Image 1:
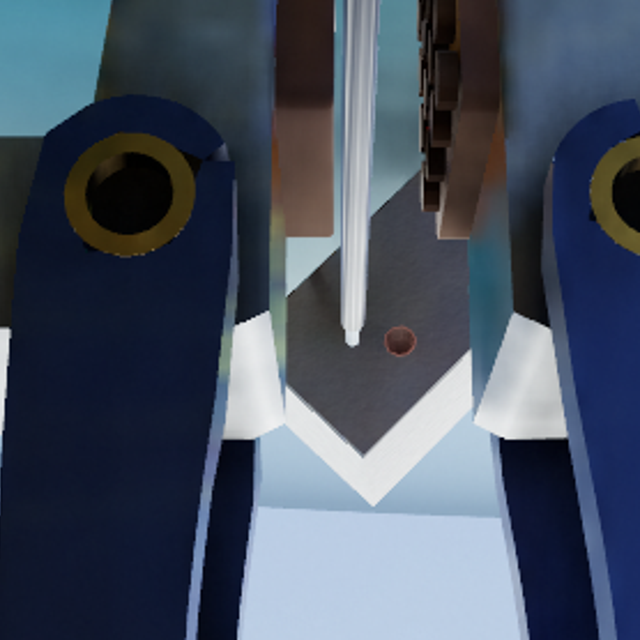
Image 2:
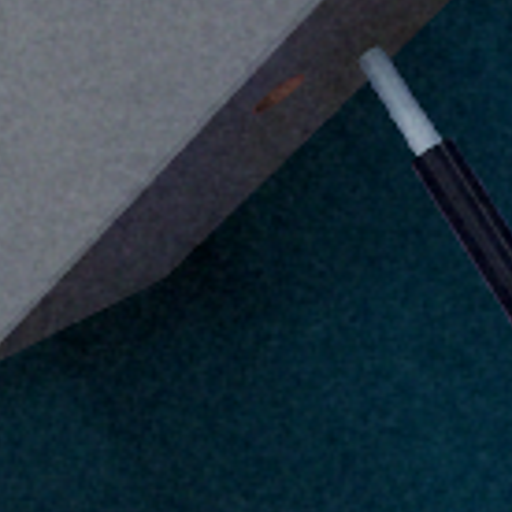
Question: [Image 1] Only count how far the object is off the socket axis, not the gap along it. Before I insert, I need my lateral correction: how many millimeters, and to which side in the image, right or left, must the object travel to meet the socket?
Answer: 8 mm, right
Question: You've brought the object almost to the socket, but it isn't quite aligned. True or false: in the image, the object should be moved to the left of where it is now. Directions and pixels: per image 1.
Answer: False
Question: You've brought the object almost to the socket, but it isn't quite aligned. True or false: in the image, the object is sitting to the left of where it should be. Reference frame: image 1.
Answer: True
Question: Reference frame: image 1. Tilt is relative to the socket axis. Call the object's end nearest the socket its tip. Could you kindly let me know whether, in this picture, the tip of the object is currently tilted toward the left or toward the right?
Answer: The tip is tilted toward the left.
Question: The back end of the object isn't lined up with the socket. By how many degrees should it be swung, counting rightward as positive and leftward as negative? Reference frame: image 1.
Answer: -4°
